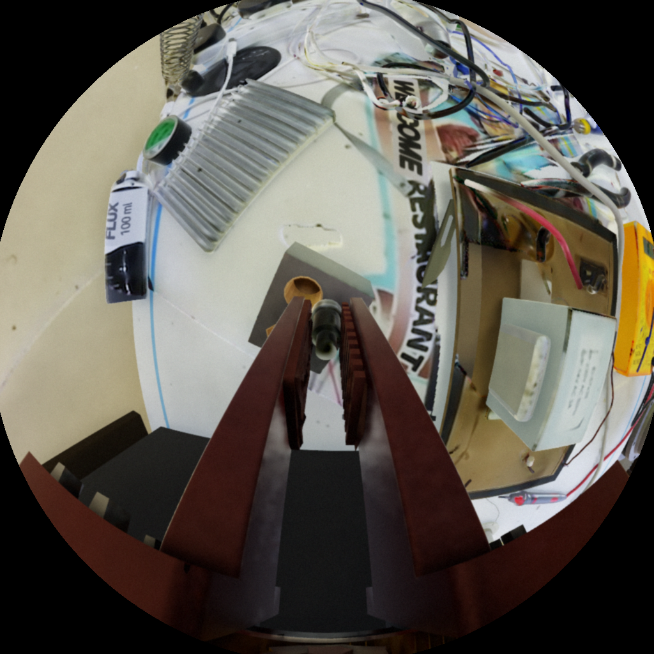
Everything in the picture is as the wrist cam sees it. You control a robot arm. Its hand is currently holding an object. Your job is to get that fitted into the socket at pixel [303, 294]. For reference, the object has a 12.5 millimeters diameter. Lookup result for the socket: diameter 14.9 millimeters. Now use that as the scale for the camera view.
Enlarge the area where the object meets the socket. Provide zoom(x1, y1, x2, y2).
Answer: zoom(250, 270, 370, 390)
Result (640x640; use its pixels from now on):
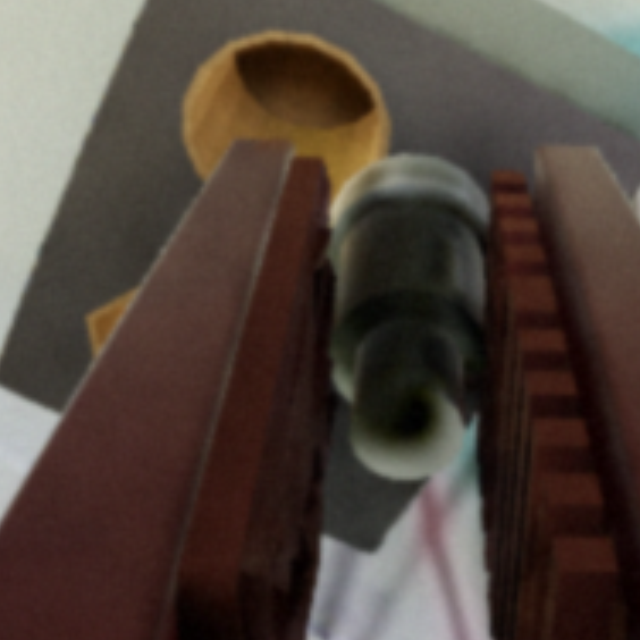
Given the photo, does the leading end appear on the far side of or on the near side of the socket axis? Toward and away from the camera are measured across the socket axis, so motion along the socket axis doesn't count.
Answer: far side
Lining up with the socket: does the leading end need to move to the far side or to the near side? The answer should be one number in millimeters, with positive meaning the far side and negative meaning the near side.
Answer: -3.7
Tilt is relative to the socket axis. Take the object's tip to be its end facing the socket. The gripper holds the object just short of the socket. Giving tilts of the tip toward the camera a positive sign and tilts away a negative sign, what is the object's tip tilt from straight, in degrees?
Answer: -4°
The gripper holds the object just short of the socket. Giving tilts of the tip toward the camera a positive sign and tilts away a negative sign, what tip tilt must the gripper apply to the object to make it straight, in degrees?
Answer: +4°
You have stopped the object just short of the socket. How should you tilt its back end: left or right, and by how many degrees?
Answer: Left, 3°
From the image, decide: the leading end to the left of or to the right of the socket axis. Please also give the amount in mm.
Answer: right, 11.4 mm
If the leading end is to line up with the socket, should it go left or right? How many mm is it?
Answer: left, 11.4 mm
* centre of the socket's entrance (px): [284, 130]
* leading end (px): [411, 224]
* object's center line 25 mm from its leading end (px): [407, 406]
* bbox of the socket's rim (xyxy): [191, 39, 381, 216]
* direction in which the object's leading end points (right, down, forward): [0.01, -0.49, 0.87]
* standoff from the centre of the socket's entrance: 2.6 mm
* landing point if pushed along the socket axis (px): [414, 208]
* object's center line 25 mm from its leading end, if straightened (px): [381, 423]
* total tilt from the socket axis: 5°
